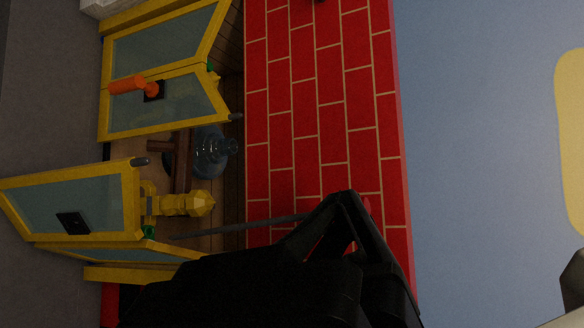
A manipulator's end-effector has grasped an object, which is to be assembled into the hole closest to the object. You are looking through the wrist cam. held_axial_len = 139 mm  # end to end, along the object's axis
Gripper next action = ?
Swing the object's back end 6° down in the image and 3° away from the camera, pivoting on its leading end. Move the object 4.6 mm up in the image and 2.3 mm toward the camera. Then guide it straight in.
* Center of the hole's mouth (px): [150, 231]
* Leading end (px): [169, 238]
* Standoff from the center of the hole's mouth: 15.7 mm
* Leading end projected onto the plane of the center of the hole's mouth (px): [152, 238]
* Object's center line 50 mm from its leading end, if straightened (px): [229, 237]
